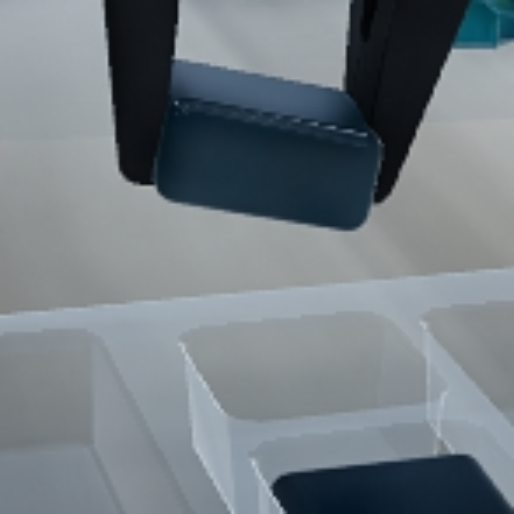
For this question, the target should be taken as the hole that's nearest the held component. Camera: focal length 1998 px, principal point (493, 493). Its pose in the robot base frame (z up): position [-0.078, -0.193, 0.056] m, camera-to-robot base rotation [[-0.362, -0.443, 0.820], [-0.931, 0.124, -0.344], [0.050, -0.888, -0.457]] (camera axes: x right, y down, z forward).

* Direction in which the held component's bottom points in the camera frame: [-0.23, 0.90, 0.36]
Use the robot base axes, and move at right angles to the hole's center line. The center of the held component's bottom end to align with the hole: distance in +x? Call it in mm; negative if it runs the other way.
-5
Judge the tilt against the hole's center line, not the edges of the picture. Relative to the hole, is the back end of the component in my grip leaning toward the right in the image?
Yes
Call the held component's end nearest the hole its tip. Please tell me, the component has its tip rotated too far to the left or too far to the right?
Too far to the left.
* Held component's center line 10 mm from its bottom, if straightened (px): (248, 92)
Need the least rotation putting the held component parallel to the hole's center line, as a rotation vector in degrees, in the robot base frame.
[-12, -1, 0]
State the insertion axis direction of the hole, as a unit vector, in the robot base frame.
[0.00, 0.00, -1.00]
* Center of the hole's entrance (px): (311, 363)
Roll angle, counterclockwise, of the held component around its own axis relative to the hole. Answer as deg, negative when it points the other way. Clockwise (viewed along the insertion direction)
-8.7
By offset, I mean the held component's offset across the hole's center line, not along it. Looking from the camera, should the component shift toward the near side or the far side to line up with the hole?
Near side
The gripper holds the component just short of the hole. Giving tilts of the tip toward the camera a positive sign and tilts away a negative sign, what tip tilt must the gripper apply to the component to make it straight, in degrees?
-4.5°
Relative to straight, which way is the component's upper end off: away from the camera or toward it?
Its upper end is off away from the camera.
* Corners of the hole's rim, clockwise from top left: (174, 330), (380, 309), (456, 398), (232, 424)
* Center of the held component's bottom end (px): (249, 193)
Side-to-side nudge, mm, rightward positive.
6 mm
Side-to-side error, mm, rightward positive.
-6 mm
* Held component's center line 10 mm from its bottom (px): (268, 92)
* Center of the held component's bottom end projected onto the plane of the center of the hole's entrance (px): (250, 347)
